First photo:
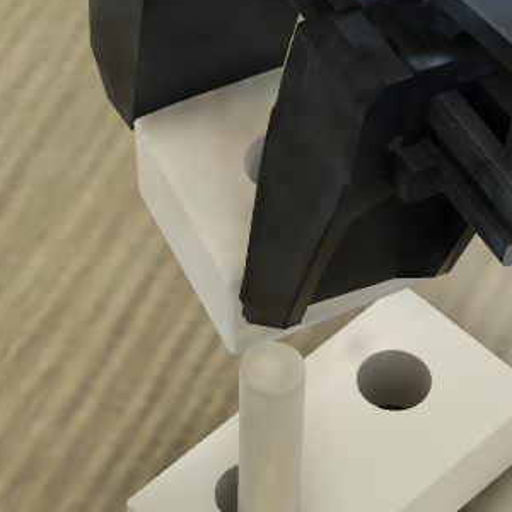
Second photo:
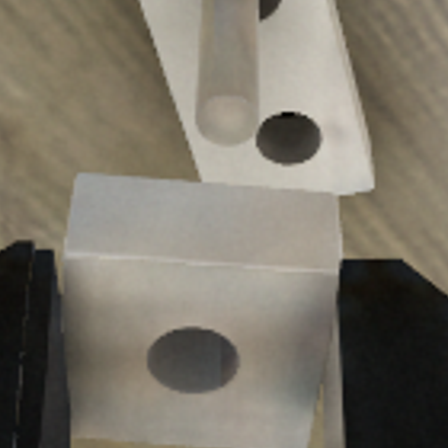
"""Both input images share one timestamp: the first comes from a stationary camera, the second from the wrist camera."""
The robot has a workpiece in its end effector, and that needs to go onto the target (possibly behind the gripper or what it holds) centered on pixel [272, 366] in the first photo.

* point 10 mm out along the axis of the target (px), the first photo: (273, 322)
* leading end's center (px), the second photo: (196, 276)
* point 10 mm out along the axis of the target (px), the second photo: (225, 166)
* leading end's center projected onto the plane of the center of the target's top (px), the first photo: (282, 383)
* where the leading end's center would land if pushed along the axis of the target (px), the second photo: (204, 120)
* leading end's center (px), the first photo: (286, 235)
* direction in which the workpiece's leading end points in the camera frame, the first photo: [0.03, 0.64, 0.77]

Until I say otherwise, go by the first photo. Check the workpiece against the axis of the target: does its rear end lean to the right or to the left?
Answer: left

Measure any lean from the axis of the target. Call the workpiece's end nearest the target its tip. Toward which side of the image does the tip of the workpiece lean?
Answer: Right
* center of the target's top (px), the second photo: (226, 122)

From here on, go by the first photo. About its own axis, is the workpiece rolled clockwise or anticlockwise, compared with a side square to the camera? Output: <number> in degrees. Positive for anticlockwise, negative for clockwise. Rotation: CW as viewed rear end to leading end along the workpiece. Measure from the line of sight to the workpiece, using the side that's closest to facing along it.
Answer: 24
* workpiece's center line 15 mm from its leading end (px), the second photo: (194, 362)
